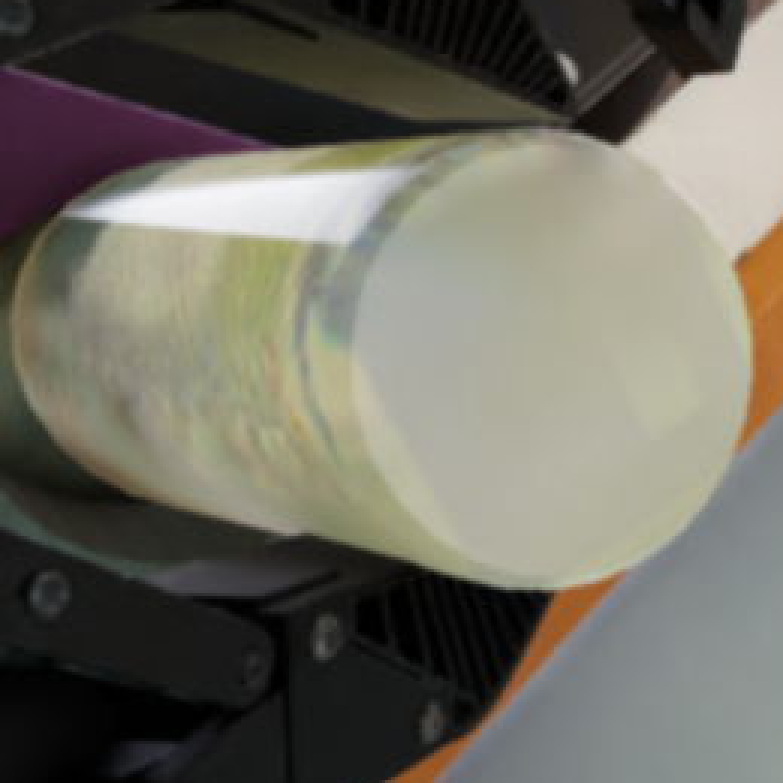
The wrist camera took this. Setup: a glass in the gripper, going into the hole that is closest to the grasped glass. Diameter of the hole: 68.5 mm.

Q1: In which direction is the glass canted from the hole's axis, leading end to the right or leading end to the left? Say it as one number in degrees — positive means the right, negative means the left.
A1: -3
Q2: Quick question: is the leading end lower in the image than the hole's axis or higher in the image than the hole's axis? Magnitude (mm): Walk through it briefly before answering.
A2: Leading end at [233, 337], hole at [195, 397]
Gap along the axis ≈ 6.9 mm
Pushed straight in, it lands at [222, 329]
Its miss has a component of 61.7 px toward the top of the picture
Scale that way ≈ 4.98 px/mm
Offset = 61.7 / 4.98 = 12.4 mm
Answer: Higher, 12.4 mm
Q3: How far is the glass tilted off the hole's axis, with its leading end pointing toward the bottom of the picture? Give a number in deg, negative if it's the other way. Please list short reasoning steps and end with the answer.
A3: Leading end at [233, 337]
50 mm back along its center line: [330, 344]
If it were straight, that would be at [328, 403]
The difference has a component of 55.1 px toward the top of the picture
At about 5.86 px/mm, that's 55.1 / 5.86 = 9.4 mm
Its back end leans asin(9.4 / 50) = 11° that way, so its leading end points toward the bottom of the picture
Answer: 11
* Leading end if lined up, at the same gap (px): [206, 407]
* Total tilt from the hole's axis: 11 degrees
